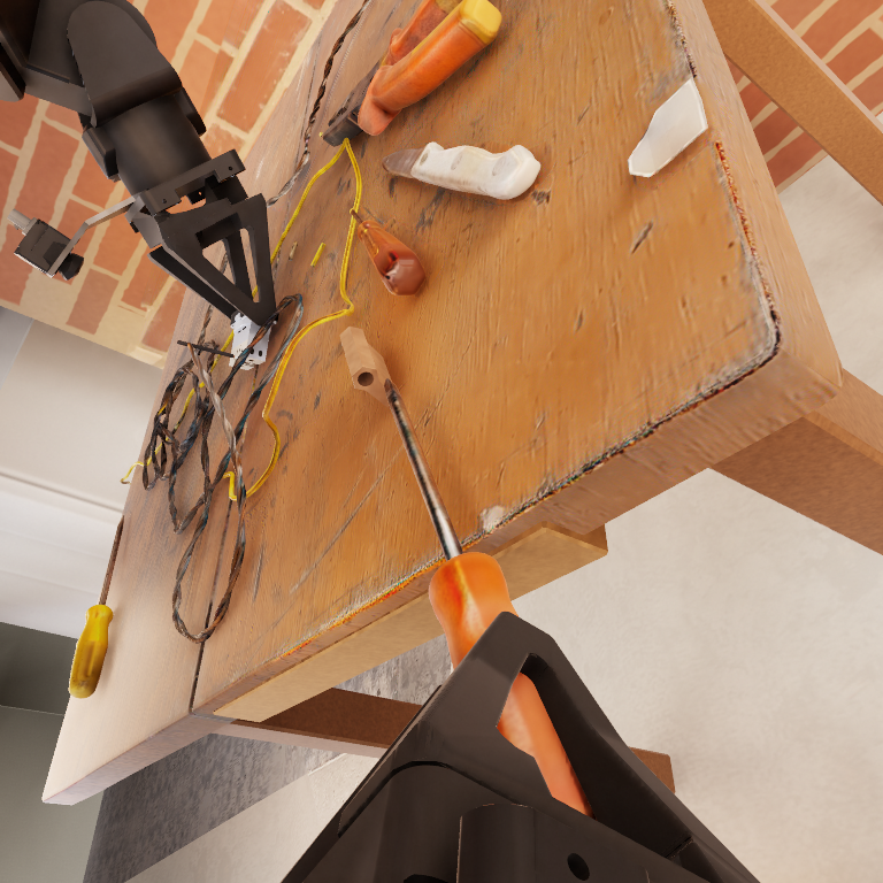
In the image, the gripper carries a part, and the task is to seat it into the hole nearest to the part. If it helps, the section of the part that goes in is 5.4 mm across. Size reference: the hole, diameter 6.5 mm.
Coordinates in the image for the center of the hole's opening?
x=365, y=379
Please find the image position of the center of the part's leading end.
x=387, y=379
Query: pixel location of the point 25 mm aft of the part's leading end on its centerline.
x=400, y=414
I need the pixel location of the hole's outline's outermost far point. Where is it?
x=368, y=385
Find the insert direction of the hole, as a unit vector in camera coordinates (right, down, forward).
[-0.24, -0.56, 0.79]
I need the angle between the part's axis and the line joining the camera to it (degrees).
32 degrees
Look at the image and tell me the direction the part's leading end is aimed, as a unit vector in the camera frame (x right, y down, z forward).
[-0.25, -0.57, 0.78]
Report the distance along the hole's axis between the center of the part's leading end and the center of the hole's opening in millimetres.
10.9 mm
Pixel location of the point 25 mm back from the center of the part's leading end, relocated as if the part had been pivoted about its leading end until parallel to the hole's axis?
x=400, y=413
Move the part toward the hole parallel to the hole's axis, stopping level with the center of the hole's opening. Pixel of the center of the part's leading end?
x=382, y=365
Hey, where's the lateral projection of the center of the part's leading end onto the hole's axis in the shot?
x=370, y=393
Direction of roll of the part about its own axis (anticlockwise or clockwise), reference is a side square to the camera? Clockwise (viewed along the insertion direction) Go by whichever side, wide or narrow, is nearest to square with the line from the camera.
Anticlockwise
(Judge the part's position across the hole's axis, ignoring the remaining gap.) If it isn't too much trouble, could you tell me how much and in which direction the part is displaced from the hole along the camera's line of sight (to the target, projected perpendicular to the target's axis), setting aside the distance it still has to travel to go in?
3.4 mm toward the camera
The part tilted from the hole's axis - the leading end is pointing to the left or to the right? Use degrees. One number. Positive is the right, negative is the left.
0
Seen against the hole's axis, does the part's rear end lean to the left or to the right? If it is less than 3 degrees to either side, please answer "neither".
neither
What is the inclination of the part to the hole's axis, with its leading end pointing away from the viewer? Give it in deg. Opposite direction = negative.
-1
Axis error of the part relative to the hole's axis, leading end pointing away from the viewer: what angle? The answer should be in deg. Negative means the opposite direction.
-1
